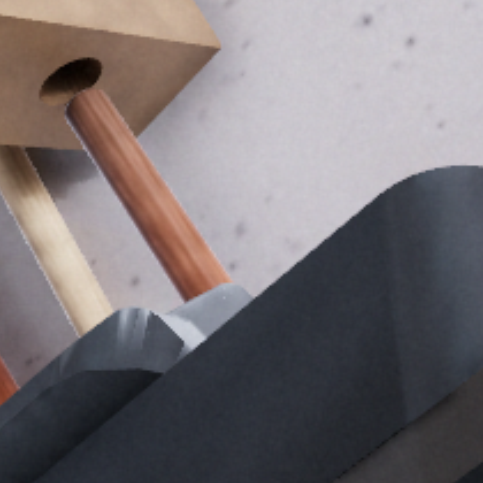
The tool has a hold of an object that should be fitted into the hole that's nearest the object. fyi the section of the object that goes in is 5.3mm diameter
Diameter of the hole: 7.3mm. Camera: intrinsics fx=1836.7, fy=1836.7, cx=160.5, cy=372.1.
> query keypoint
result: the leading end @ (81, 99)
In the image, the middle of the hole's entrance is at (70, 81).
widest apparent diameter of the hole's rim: 71 px
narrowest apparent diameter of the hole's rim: 35 px
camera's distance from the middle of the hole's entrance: 19.2 cm
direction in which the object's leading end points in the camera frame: [-0.52, -0.81, 0.26]
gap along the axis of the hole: 2 mm
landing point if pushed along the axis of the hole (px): (70, 80)
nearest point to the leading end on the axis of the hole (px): (81, 99)
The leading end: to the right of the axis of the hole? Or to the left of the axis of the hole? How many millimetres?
0 mm
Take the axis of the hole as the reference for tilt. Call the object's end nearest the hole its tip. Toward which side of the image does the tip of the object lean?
Left
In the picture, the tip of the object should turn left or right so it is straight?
right
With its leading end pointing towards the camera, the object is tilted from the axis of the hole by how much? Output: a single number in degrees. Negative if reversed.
5
